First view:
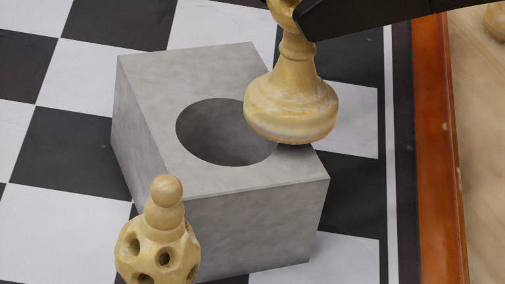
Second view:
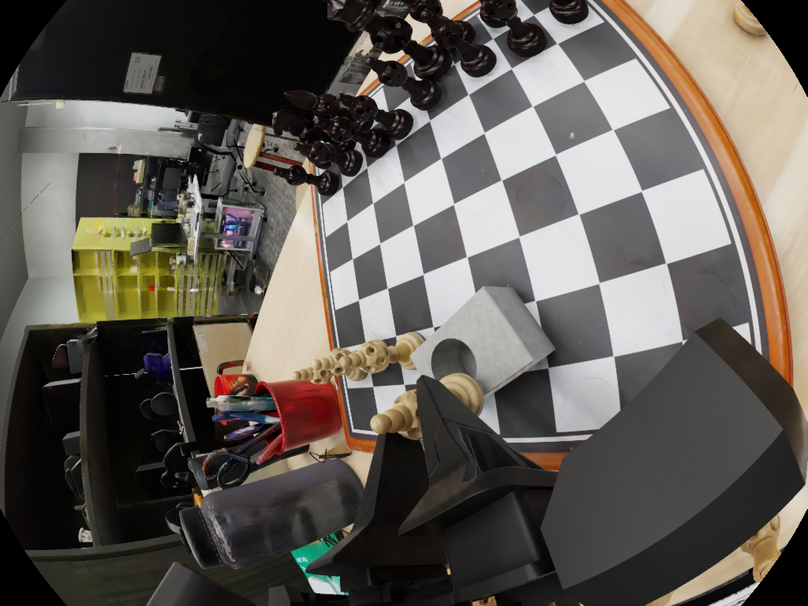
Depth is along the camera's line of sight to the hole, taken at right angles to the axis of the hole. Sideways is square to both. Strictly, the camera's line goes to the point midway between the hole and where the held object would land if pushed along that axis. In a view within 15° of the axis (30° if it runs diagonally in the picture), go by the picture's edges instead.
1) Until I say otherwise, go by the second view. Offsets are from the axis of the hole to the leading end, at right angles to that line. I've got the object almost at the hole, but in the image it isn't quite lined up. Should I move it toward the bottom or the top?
top
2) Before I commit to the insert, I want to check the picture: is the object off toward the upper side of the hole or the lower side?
It's off toward the lower side in the picture.
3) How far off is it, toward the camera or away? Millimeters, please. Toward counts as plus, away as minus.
+1.2 mm
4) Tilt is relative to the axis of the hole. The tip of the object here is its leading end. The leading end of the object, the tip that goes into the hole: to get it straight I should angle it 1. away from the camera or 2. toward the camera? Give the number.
2
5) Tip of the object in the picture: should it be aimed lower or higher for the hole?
higher
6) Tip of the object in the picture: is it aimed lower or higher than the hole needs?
lower
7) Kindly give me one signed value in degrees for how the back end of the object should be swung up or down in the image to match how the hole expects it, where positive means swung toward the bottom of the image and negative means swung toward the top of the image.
+2°
